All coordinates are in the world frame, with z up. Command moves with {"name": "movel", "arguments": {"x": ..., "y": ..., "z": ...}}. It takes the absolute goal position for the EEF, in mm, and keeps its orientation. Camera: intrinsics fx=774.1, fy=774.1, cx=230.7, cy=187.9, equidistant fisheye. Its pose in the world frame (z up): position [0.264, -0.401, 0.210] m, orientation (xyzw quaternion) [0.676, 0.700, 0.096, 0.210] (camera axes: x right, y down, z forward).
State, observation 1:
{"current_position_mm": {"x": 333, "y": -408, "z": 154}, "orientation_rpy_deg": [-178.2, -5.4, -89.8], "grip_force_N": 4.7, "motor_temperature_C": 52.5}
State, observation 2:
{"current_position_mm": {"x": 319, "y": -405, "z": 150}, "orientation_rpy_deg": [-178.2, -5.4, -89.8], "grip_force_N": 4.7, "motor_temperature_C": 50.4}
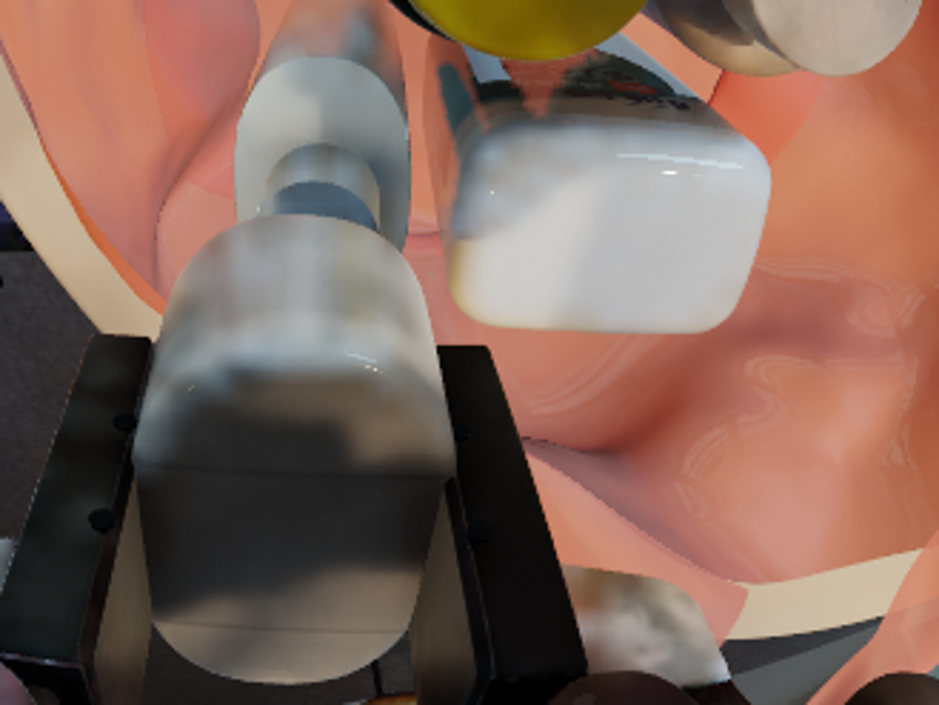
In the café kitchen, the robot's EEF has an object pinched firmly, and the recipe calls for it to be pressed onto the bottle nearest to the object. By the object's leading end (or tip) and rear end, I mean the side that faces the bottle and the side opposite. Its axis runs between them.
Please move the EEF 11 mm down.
{"name": "movel", "arguments": {"x": 319, "y": -405, "z": 139}}
